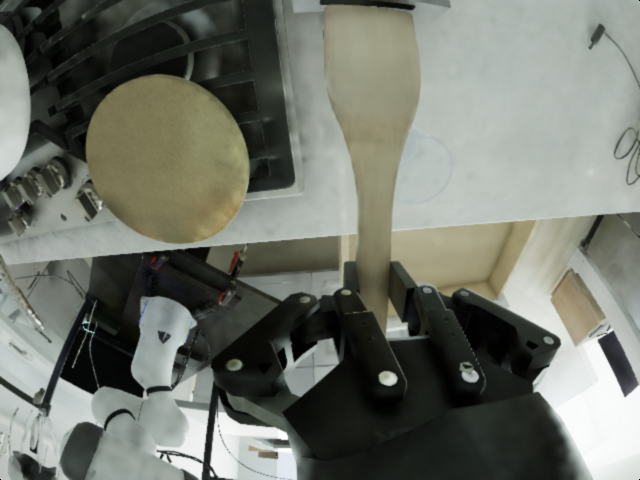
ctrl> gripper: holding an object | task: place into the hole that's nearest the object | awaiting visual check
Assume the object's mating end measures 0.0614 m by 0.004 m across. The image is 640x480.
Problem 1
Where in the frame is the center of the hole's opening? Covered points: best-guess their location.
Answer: [368, 3]

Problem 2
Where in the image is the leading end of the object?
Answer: [369, 6]

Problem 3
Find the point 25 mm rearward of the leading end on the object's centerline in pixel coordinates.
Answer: [371, 35]

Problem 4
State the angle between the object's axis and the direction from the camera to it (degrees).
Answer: 52

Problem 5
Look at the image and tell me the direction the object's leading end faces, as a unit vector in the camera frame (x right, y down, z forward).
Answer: [0.00, -0.98, -0.19]

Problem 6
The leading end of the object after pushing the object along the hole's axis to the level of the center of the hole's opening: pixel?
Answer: [368, 3]

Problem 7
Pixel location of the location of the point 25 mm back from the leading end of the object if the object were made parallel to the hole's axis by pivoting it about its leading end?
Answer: [372, 37]

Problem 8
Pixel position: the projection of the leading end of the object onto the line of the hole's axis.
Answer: [368, 6]

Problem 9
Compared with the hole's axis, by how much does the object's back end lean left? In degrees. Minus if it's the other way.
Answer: 1

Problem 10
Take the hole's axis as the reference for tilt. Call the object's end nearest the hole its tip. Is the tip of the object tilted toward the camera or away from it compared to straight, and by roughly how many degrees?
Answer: Away from the camera, 7°

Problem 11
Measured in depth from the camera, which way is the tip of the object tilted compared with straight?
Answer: Away from the camera

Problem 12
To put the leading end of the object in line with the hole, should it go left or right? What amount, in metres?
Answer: 0.0001 m left

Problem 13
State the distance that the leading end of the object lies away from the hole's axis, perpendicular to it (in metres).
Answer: 0.0002
